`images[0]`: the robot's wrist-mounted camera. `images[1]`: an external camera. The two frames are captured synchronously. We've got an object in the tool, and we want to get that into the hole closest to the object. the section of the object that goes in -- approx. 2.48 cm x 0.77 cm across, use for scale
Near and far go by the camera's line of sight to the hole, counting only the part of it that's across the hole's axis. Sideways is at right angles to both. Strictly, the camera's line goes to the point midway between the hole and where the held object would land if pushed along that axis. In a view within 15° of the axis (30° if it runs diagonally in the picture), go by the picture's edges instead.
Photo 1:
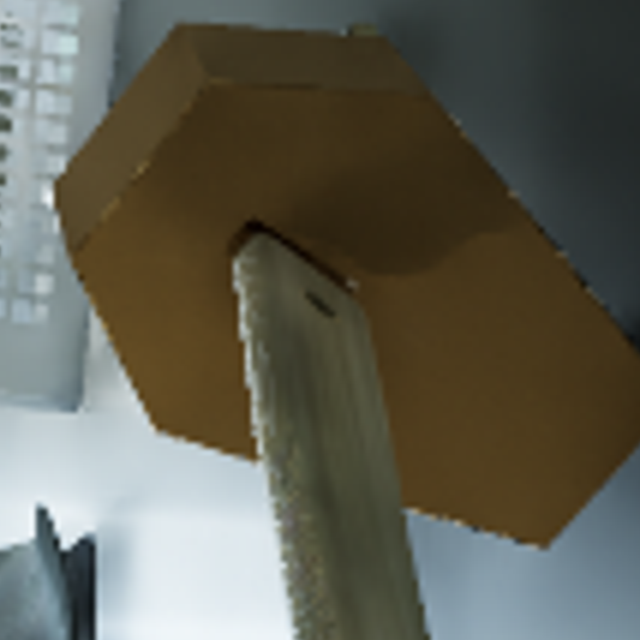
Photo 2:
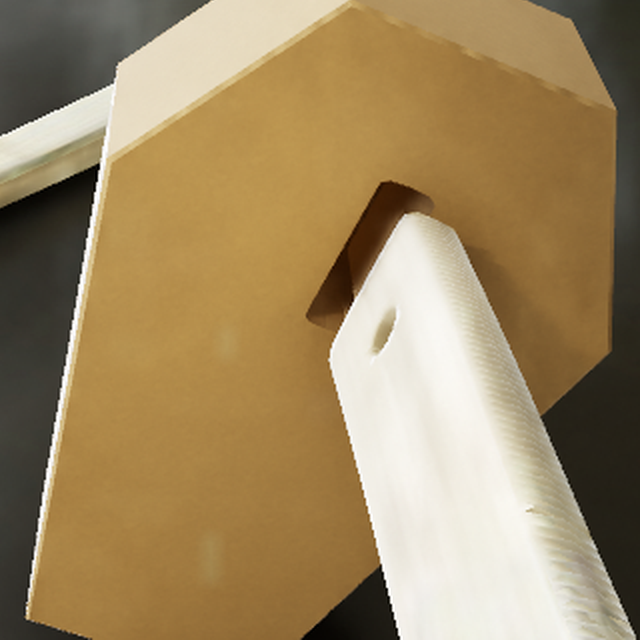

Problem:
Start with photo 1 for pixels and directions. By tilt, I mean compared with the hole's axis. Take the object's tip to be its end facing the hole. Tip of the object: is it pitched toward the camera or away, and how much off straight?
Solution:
Away, 8°
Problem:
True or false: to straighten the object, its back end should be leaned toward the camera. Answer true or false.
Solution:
false
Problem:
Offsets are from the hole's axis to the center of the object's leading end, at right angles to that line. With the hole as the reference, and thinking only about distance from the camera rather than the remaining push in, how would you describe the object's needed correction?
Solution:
Further from the camera
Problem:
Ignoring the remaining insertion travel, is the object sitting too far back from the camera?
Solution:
No.
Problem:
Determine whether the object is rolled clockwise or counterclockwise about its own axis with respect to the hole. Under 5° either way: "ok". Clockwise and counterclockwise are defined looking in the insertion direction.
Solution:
ok
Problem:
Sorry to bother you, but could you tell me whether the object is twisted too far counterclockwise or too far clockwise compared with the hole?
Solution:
Clockwise
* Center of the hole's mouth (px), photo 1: (291, 270)
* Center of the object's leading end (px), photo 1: (299, 281)
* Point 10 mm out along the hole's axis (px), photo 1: (304, 296)
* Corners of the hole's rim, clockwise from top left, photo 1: (250, 214), (360, 287), (330, 323), (219, 252)
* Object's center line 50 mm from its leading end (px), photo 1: (314, 417)
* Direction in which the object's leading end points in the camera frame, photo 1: [0.07, -0.31, 0.95]
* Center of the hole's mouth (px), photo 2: (368, 260)
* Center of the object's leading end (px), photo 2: (388, 288)
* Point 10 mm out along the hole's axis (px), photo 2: (375, 301)
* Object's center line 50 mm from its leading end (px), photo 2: (447, 479)
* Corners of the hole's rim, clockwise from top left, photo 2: (383, 176), (439, 198), (355, 340), (301, 320)
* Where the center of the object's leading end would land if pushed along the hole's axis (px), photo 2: (382, 255)
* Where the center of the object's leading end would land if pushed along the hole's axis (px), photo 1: (289, 260)
